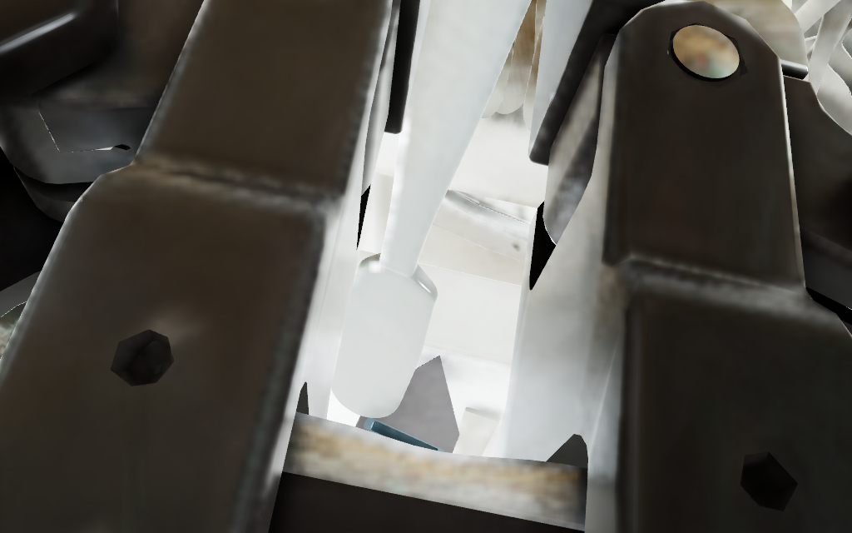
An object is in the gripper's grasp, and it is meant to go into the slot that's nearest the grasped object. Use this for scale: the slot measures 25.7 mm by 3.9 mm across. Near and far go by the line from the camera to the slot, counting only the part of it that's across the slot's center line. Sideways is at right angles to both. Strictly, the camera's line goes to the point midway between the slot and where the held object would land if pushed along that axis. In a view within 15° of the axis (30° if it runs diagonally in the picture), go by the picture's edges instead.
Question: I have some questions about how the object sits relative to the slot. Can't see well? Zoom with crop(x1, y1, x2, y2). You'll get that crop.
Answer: crop(210, 243, 500, 533)
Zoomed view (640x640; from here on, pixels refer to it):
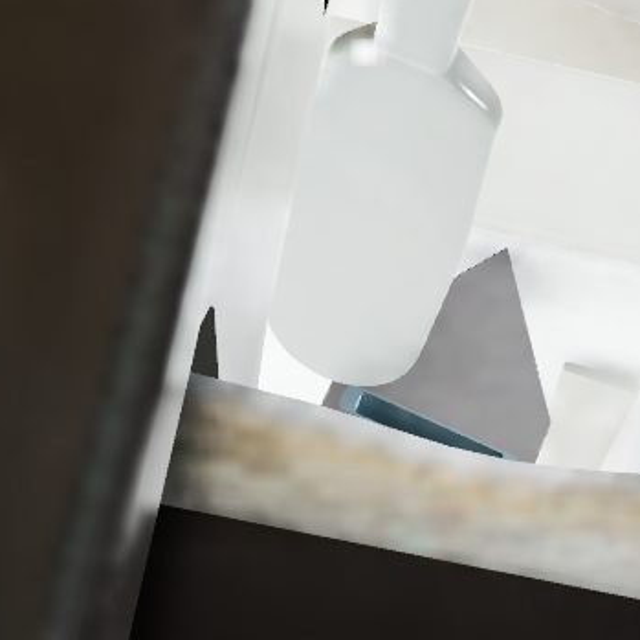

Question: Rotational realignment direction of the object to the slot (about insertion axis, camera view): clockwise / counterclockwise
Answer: clockwise

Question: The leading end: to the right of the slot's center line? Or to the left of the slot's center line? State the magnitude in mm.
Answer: 18.5 mm left

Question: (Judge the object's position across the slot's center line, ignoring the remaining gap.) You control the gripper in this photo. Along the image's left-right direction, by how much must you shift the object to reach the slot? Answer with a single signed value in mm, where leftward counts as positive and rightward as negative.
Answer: -18.5 mm

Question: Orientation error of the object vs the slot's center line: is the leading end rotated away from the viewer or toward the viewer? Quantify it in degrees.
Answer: 1 degree toward

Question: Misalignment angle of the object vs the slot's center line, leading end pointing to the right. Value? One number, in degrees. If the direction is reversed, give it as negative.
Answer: 0

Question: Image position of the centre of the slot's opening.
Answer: (429, 433)

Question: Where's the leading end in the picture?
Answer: (326, 375)

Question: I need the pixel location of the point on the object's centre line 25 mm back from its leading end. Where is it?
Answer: (344, 318)

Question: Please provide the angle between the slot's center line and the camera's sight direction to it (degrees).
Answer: 18

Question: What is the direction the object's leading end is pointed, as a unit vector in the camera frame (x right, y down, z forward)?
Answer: [-0.18, 0.49, 0.85]

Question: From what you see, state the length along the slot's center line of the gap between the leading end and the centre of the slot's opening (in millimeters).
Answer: 18.5

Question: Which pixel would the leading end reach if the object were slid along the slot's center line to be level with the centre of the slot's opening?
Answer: (315, 410)
